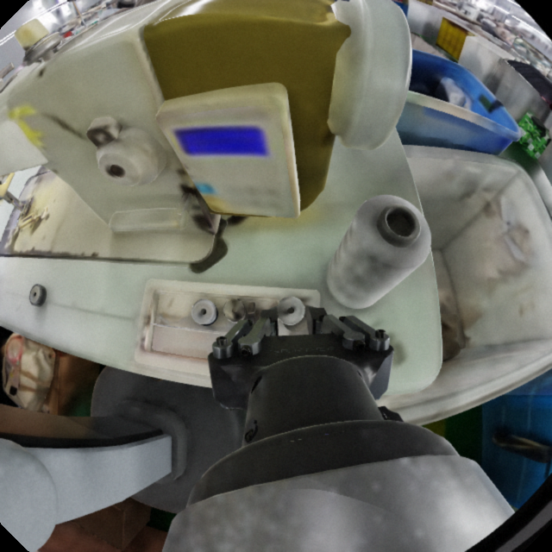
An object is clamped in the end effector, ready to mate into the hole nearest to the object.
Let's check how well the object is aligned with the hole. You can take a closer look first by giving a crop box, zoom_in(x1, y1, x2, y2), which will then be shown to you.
zoom_in(250, 250, 350, 350)
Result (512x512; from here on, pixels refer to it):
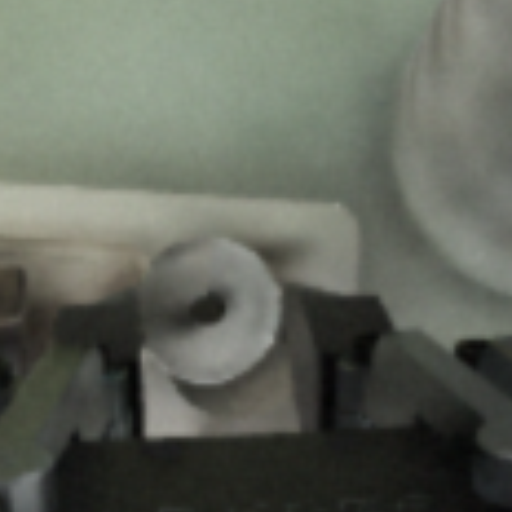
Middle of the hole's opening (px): (235, 344)
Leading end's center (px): (205, 313)
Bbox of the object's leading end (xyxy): [136, 245, 274, 382]
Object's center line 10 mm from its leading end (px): (207, 308)
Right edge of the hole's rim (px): (310, 343)
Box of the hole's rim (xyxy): [160, 271, 310, 418]
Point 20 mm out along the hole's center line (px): (242, 325)
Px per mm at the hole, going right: 5.4
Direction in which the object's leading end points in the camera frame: [0.01, 0.23, 0.97]
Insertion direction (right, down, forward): [0.02, 0.32, 0.95]
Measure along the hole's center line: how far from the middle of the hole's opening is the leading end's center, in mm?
Can't tell exactly from nearly end-on: probably 0 to 24 mm. A side view would help.
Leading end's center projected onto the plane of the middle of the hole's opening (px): (204, 315)
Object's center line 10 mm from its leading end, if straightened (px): (207, 303)
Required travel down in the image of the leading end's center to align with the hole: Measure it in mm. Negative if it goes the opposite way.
5.5
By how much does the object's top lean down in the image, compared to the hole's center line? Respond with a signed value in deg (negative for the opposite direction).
5.6
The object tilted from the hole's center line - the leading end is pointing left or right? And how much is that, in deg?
Left, 0.3 deg
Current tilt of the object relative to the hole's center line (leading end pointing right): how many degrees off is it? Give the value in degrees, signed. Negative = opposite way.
-0.3
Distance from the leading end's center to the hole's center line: 7.8 mm
